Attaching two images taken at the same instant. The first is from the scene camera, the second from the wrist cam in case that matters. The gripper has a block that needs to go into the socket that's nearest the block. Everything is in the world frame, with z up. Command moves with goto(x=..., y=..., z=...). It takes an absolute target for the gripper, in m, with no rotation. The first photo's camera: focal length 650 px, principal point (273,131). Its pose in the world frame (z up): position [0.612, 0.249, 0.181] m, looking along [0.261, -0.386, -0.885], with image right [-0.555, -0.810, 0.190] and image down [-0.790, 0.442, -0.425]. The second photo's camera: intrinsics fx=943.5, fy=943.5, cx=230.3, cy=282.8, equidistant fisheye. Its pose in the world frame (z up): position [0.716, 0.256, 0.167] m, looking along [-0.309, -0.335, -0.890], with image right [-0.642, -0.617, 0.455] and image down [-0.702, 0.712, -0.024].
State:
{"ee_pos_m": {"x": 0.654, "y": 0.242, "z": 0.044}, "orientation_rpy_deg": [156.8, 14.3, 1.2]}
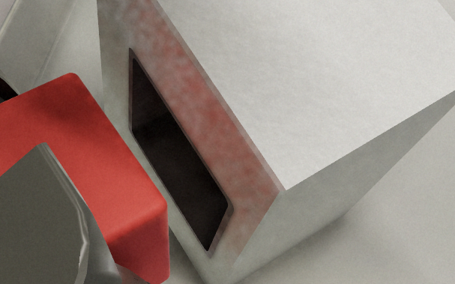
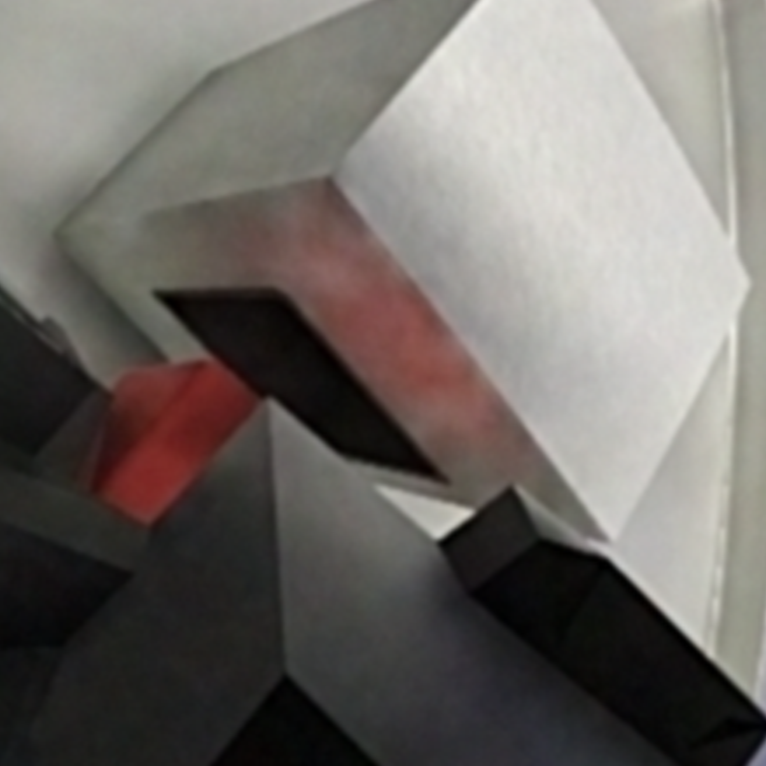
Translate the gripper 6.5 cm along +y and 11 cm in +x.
goto(x=0.764, y=0.307, z=0.044)
